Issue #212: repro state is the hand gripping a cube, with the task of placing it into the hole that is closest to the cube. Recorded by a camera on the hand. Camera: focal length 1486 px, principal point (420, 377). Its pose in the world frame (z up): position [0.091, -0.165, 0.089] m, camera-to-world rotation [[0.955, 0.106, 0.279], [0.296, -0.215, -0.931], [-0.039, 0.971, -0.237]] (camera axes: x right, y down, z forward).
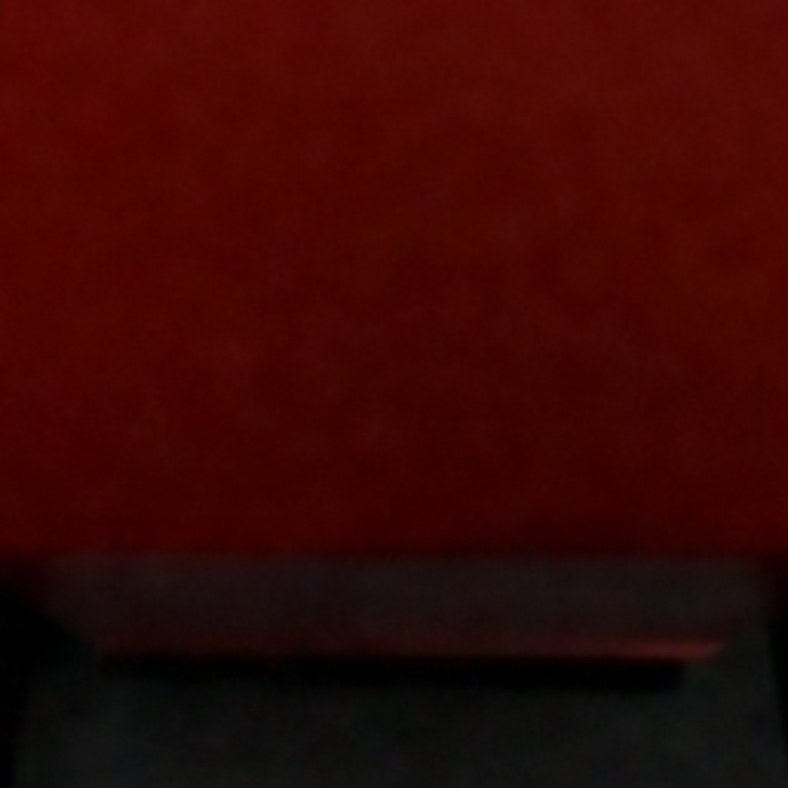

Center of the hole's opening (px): (398, 398)
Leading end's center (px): (407, 367)
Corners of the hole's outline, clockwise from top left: (136, 126), (671, 144), (682, 692), (96, 679)
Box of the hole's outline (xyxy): [96, 126, 682, 692]
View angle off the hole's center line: 13°
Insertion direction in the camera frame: [-0.03, 0.24, 0.97]

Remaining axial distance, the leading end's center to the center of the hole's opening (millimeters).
Can't tell exactly from nearly end-on: roughly 2 to 16 mm. A look from the side would help.
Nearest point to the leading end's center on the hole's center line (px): (400, 376)
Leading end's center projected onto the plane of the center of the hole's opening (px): (404, 390)

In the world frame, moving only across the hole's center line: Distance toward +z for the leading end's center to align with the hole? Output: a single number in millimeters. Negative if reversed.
+0.8

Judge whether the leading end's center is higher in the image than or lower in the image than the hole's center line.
Higher

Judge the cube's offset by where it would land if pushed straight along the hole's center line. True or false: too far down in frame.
False

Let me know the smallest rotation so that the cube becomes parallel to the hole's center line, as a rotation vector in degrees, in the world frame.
[4, 1, -1]

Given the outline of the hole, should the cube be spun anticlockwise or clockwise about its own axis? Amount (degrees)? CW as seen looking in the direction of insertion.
1° clockwise

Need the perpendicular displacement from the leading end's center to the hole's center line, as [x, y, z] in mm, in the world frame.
[-0.5, -0.1, 0.8]

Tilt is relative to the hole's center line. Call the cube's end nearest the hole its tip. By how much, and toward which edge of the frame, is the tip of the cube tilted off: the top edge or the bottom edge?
4° toward the bottom edge

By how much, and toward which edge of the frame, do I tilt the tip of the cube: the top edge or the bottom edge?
4° toward the top edge

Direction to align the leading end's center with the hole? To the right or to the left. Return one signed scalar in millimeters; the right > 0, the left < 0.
-0.6
